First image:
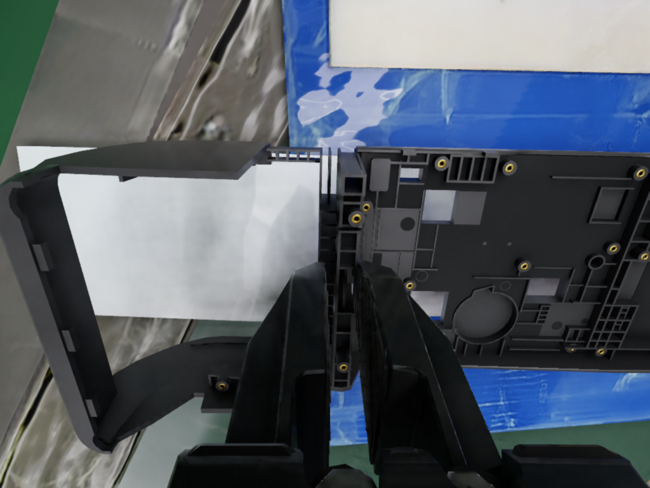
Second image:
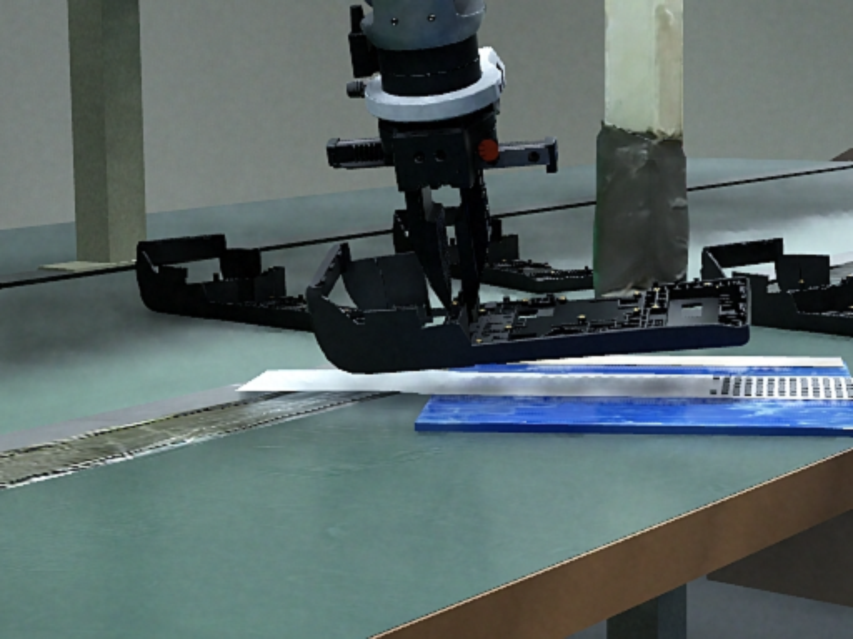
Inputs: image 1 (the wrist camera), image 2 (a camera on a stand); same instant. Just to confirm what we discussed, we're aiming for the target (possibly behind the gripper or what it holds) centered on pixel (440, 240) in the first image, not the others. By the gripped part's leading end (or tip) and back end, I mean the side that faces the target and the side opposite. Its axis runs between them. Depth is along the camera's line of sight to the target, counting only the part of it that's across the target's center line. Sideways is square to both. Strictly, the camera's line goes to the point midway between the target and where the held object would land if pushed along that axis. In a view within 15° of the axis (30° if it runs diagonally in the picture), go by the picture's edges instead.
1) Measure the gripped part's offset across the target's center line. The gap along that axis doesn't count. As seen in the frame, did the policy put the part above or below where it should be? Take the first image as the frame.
Below
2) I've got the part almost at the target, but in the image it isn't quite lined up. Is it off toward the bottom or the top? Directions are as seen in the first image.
bottom
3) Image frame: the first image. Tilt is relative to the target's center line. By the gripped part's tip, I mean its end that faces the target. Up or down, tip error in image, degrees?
Up 13°
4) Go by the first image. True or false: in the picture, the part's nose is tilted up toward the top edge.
True
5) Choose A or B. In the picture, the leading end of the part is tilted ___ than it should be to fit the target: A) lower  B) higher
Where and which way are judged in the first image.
B
